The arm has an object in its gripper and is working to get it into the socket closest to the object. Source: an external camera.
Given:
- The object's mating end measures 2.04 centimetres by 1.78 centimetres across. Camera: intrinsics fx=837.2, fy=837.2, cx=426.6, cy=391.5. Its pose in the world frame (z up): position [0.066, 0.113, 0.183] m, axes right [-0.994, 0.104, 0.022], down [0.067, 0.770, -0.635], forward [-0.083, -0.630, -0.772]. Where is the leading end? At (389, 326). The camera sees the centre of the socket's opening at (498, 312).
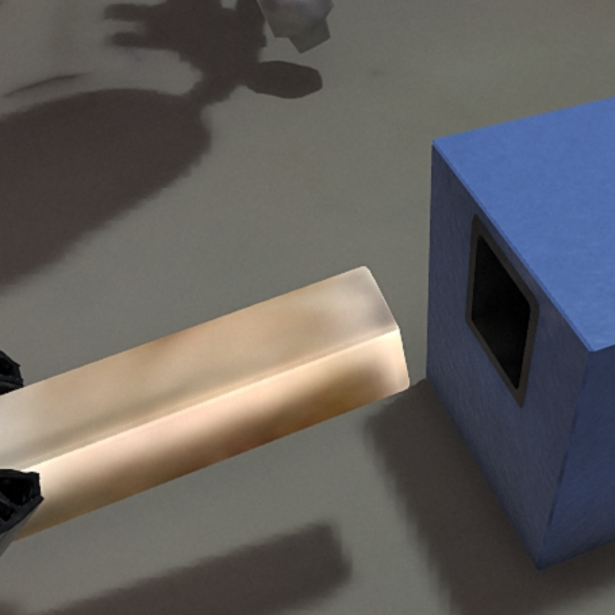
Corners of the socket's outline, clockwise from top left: (477, 230), (531, 304), (518, 392), (470, 320)
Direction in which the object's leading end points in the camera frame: [0.92, -0.37, 0.15]
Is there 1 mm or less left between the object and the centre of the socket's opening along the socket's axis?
No
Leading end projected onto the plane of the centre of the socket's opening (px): (502, 293)
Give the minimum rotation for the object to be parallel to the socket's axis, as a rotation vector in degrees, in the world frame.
[2, -8, 1]
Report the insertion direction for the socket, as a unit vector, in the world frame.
[-0.95, -0.30, 0.00]
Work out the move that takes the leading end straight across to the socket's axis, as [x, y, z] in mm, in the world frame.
[0.2, -0.5, -6.0]
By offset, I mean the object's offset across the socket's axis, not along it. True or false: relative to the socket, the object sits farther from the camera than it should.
False
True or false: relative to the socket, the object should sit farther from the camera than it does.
True
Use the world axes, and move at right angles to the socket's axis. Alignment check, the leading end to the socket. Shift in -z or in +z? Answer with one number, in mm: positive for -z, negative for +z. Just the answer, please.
6.0
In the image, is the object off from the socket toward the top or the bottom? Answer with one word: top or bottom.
top
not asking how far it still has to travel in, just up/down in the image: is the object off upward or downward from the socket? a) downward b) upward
b
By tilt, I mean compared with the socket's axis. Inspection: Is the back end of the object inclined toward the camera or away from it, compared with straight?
The back end is inclined 7° away from the camera.
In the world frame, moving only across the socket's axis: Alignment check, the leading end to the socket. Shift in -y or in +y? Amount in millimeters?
-y, 0.5 mm
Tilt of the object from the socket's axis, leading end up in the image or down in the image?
Up
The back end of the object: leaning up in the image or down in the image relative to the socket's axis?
Down
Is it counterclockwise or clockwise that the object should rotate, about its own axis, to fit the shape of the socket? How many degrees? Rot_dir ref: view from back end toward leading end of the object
Counterclockwise, 3°
